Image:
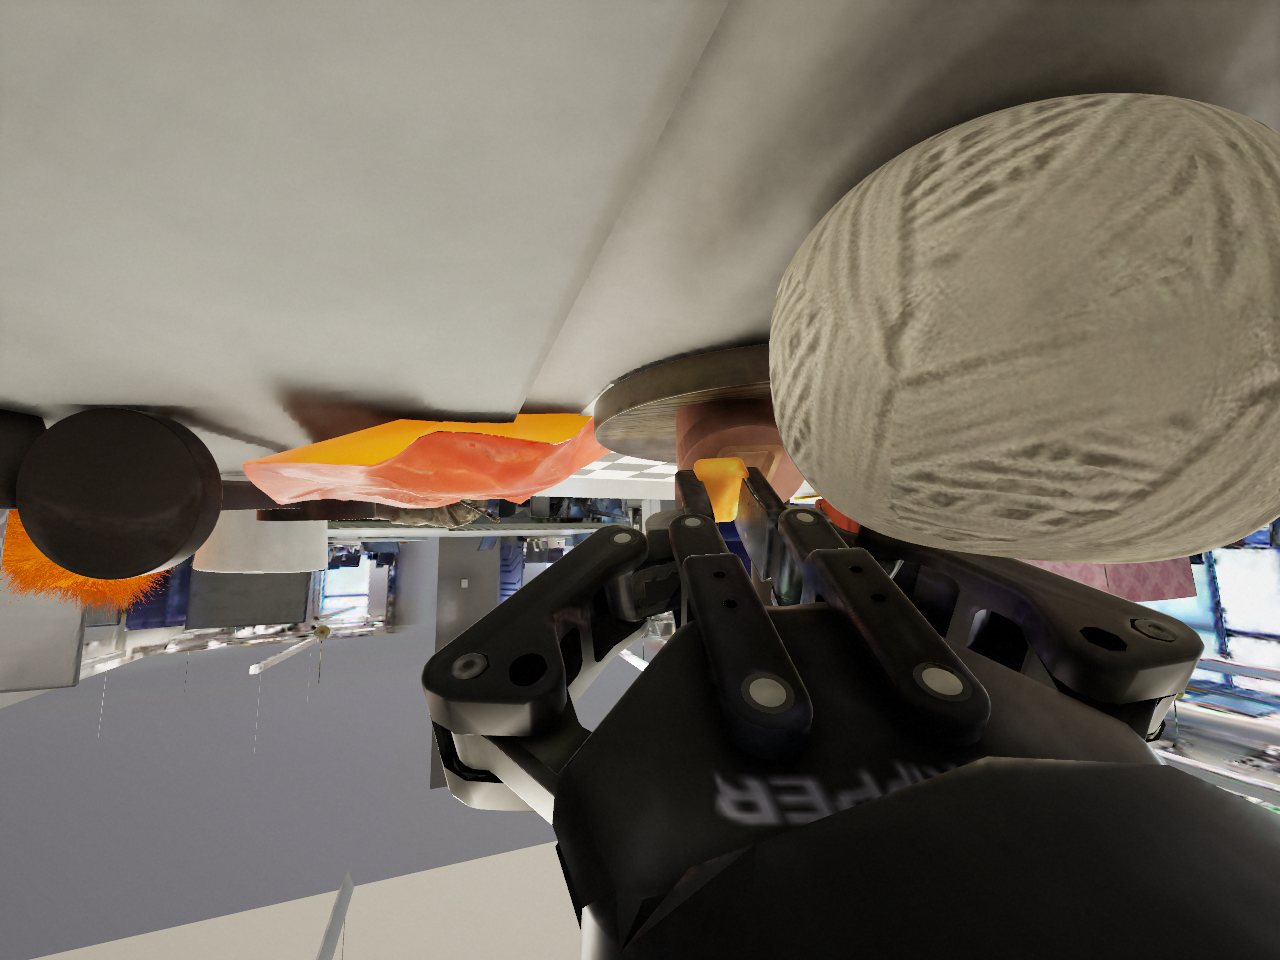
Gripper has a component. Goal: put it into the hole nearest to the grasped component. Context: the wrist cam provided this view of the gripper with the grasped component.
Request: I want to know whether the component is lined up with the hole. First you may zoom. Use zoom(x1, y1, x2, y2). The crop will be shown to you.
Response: zoom(630, 340, 850, 560)
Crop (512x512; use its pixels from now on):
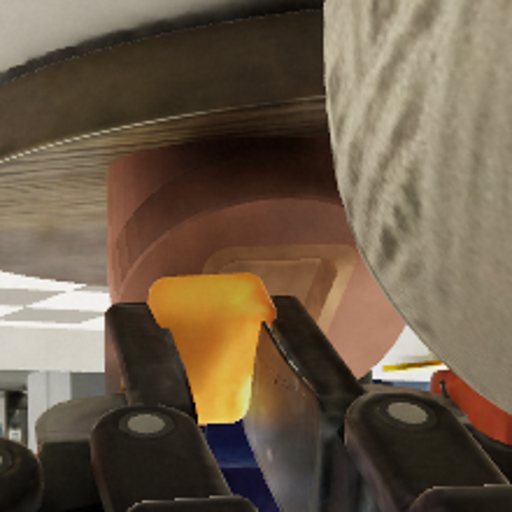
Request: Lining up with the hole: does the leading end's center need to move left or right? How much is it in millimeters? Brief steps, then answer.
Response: Leading end at (194, 326), hole at (263, 316)
Gap along the axis ≈ 9.2 mm
Pushed straight in, it lands at (186, 285)
Its miss has a component of 67.7 px left
Scale that way ≈ 6.48 px/mm
Offset = 67.7 / 6.48 = 10.4 mm
Answer: 10.4 mm right
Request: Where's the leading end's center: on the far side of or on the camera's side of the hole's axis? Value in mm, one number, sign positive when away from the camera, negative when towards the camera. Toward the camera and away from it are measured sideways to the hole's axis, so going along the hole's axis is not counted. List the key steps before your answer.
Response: Leading end at (194, 326), hole at (263, 316)
Gap along the axis ≈ 9.2 mm
Pushed straight in, it lands at (186, 285)
Its miss has a component of 46.4 px towards the camera
Scale that way ≈ 4.65 px/mm
Offset = 46.4 / 4.65 = 10.0 mm
Answer: -10.0
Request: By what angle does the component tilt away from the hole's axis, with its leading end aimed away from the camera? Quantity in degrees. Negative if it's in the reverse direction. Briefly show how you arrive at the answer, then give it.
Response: Leading end at (194, 326)
10 mm back along its center line: (206, 368)
If it were straight, that would be at (203, 374)
The difference has a component of 4.8 px towards the camera
At about 4.87 px/mm, that's 4.8 / 4.87 = 1.0 mm
Its rear end leans asin(1.0 / 10) = 6° that way, so its leading end points away from the camera
Answer: 6
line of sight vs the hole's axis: 44 deg
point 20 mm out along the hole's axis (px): (286, 409)
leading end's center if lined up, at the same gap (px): (273, 357)
